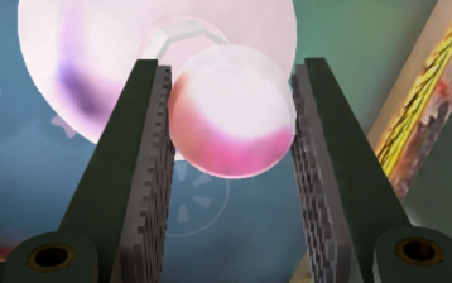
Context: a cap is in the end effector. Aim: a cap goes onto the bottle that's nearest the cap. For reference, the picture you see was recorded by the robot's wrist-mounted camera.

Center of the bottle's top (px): [195, 75]
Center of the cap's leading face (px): [232, 101]
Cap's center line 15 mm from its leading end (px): [232, 121]
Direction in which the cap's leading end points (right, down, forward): [-0.03, -0.30, 0.95]
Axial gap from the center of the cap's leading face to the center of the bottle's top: 8.4 mm
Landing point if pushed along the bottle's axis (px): [223, 91]
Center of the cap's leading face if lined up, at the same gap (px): [203, 85]
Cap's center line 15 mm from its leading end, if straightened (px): [249, 121]
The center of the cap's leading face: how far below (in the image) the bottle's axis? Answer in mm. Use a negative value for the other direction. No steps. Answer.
4.3
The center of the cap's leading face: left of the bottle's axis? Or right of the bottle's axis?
Right
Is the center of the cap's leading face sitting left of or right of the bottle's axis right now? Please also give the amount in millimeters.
Right, 6.6 mm
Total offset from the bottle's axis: 7.9 mm
